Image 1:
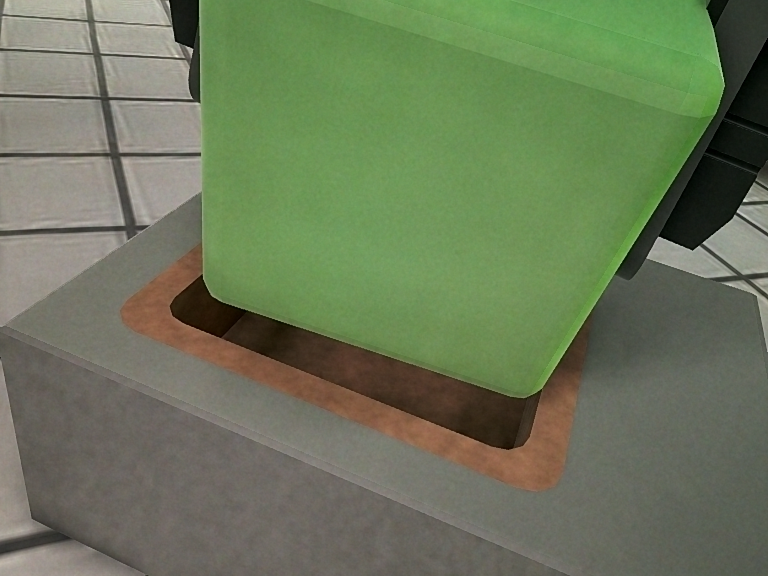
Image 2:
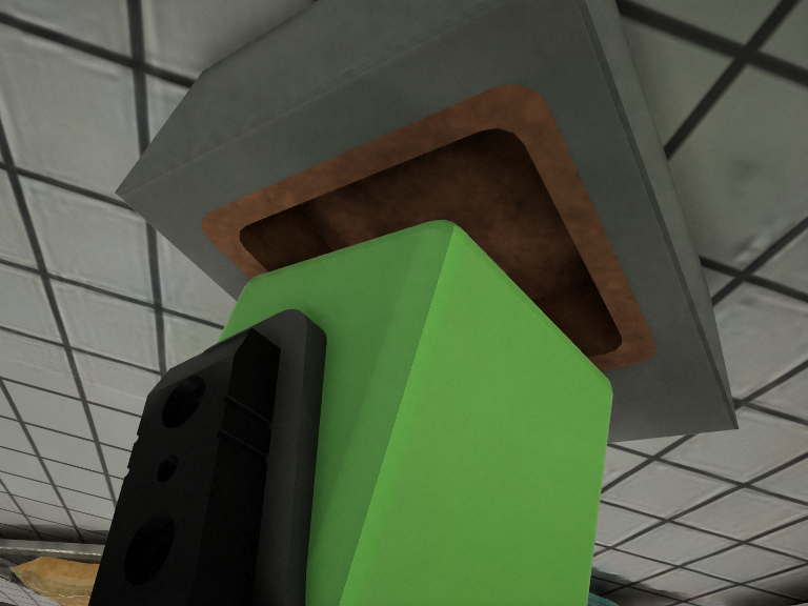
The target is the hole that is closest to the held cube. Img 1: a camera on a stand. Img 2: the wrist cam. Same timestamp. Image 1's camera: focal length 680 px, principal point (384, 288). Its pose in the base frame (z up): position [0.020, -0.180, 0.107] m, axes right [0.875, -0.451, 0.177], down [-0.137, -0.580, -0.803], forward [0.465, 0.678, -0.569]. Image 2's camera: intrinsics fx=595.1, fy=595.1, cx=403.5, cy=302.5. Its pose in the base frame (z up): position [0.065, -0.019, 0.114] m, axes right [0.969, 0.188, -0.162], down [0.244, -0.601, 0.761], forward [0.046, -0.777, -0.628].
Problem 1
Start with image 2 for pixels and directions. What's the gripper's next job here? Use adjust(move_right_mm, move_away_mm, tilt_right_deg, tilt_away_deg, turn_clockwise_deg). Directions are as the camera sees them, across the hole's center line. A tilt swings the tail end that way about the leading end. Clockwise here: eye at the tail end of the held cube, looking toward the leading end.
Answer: adjust(0.1, 0.3, 6, -10, 8)
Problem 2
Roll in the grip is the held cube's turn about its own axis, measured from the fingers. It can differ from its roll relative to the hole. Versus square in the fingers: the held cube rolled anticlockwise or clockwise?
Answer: Anticlockwise
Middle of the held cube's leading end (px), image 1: (402, 246)
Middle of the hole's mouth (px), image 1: (395, 285)
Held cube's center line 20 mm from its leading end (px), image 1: (431, 147)
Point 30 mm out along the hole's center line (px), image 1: (434, 118)
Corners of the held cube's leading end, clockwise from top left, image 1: (309, 127), (555, 205), (529, 409), (201, 301)
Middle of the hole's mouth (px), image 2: (434, 293)
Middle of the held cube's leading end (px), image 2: (429, 324)
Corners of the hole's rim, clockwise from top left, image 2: (228, 232), (511, 118), (628, 349), (391, 392)
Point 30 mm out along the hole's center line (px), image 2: (409, 439)
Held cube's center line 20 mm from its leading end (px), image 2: (397, 430)
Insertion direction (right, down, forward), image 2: [0.16, -0.76, 0.63]
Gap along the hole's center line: 7.7 mm
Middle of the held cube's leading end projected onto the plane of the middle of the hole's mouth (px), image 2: (434, 292)
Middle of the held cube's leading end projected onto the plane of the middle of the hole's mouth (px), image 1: (394, 284)
